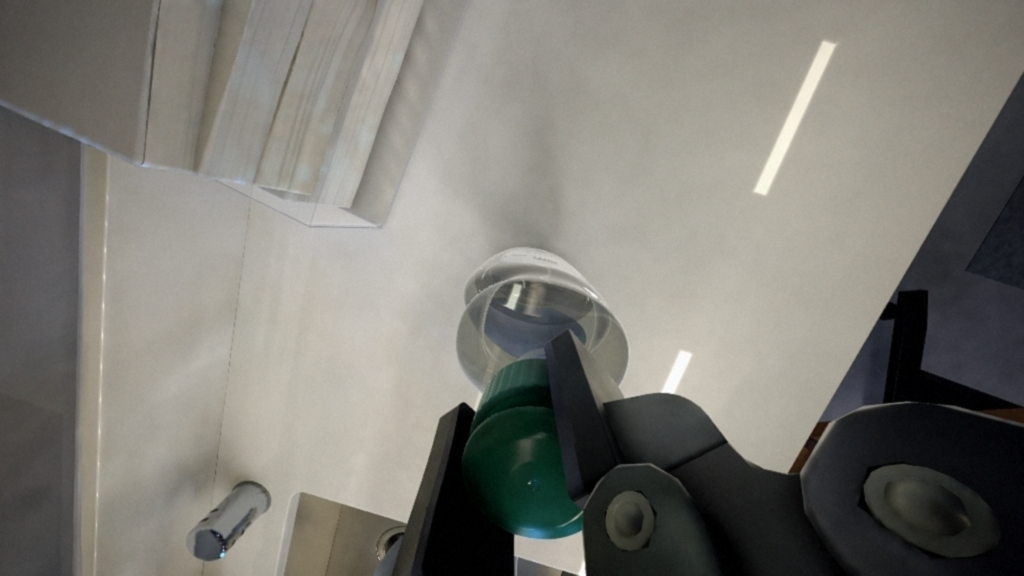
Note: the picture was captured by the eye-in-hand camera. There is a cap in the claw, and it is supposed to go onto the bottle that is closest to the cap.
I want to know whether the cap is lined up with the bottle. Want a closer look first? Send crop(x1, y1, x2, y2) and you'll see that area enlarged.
crop(400, 280, 690, 570)
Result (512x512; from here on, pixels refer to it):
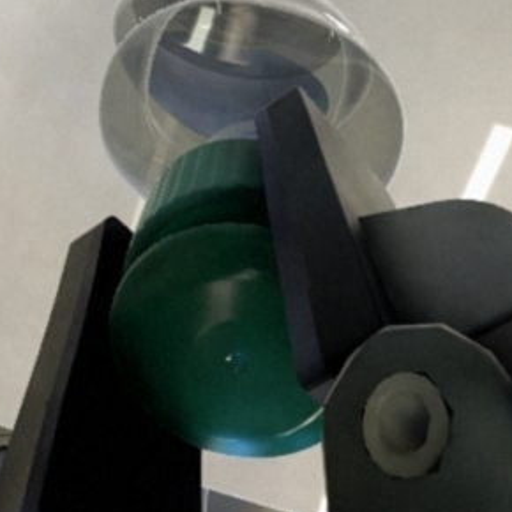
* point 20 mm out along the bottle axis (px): (264, 256)
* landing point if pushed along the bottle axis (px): (241, 175)
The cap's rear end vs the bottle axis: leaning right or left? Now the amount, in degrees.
left, 4 degrees
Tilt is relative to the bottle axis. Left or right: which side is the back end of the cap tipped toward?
Left
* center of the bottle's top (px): (256, 183)
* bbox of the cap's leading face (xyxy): [142, 137, 352, 323]
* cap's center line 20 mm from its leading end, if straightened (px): (252, 345)
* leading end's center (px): (245, 234)
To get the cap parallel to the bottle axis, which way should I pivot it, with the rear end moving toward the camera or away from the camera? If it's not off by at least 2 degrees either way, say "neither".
neither
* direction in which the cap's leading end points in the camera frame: [0.12, -0.22, 0.97]
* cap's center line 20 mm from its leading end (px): (237, 347)
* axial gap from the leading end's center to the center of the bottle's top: 17 mm
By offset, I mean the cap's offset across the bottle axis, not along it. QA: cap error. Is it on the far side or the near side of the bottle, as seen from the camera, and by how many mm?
Near side, 2 mm
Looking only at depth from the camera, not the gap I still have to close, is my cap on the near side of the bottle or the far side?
It's on the near side.
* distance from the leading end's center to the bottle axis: 3 mm
